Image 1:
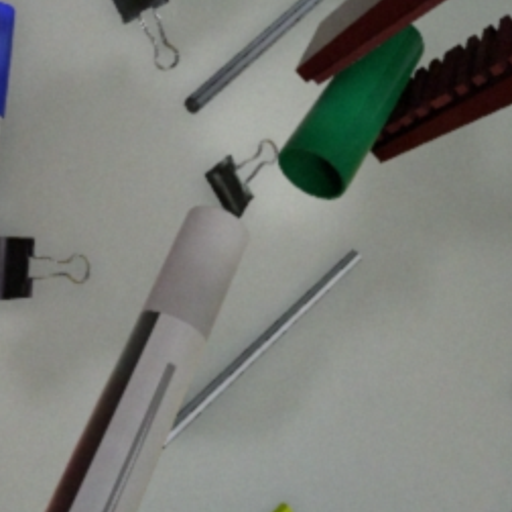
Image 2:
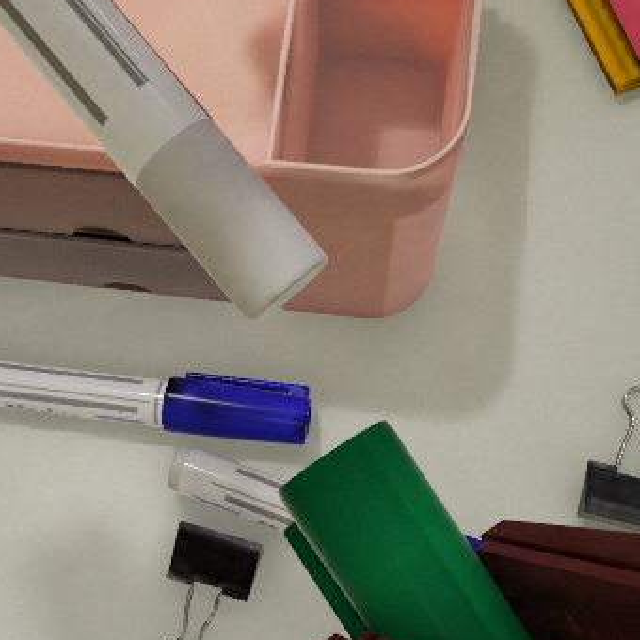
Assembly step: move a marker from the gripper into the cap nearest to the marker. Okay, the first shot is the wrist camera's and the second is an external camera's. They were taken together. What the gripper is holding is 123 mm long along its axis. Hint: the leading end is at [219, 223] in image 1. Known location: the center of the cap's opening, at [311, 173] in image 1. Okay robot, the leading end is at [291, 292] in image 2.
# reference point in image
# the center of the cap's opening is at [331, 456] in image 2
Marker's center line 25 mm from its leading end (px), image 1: [169, 334]
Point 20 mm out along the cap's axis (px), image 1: [264, 246]
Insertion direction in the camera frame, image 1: [0.52, -0.74, 0.43]
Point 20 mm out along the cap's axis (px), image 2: [241, 323]
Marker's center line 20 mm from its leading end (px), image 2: [194, 177]
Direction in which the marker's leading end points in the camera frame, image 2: [0.64, 0.77, -0.05]
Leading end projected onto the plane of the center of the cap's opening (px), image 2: [383, 426]
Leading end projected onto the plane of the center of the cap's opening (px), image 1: [271, 148]
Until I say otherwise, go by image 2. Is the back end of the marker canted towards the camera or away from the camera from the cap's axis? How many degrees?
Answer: 7.9° towards
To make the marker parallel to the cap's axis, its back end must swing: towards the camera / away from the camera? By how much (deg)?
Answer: 7.9° away
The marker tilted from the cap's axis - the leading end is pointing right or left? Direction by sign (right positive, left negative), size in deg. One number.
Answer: 5.6
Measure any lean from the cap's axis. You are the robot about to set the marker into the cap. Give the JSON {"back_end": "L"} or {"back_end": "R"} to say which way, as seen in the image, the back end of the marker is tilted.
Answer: {"back_end": "L"}
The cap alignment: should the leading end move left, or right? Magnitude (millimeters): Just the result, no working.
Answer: 7.4 mm left
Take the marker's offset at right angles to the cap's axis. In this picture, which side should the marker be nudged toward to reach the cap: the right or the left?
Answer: It should be nudged toward the left.
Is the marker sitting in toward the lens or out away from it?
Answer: out
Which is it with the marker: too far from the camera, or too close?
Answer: Too far from the camera, 6.5 mm.
